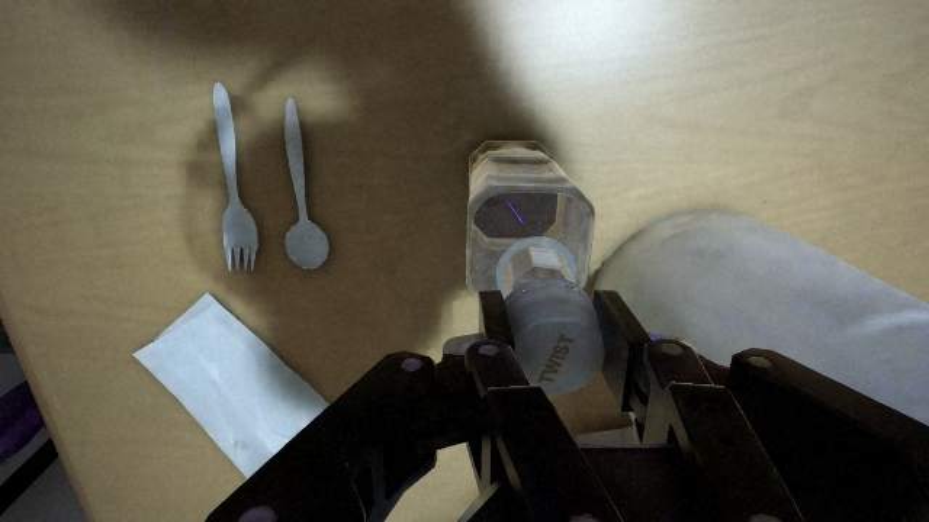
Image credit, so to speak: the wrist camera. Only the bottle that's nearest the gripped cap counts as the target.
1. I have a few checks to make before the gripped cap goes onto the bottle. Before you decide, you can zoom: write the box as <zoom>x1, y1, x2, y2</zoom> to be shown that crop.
<zoom>480, 200, 630, 350</zoom>
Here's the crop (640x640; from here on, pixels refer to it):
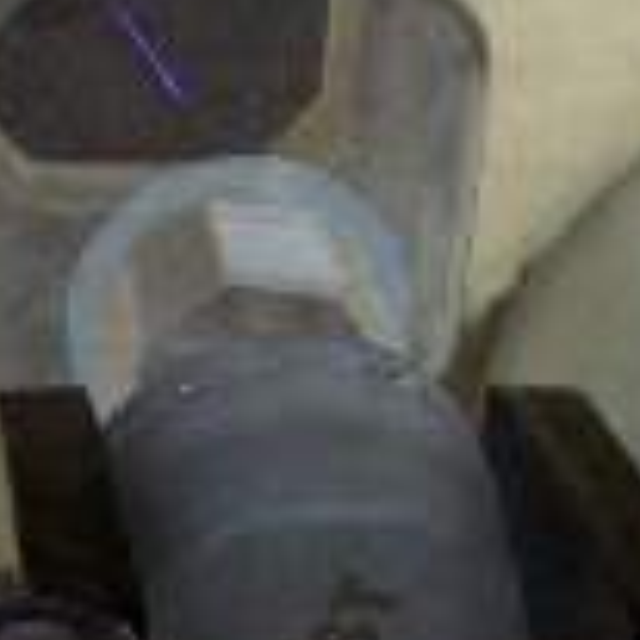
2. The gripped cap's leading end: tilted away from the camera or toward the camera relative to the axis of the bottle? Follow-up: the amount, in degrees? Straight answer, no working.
Toward, 9 degrees
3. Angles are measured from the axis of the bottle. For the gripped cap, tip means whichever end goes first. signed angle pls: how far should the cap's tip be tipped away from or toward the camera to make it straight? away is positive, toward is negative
+9°
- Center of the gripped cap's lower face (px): (278, 506)
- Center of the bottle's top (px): (261, 410)
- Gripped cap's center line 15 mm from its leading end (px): (310, 627)
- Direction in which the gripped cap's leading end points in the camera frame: [-0.01, -0.48, 0.88]
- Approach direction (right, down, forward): [0.03, -0.35, 0.94]
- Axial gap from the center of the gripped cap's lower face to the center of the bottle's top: 18 mm
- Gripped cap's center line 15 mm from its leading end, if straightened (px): (303, 601)
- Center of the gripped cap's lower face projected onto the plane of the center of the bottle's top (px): (253, 410)
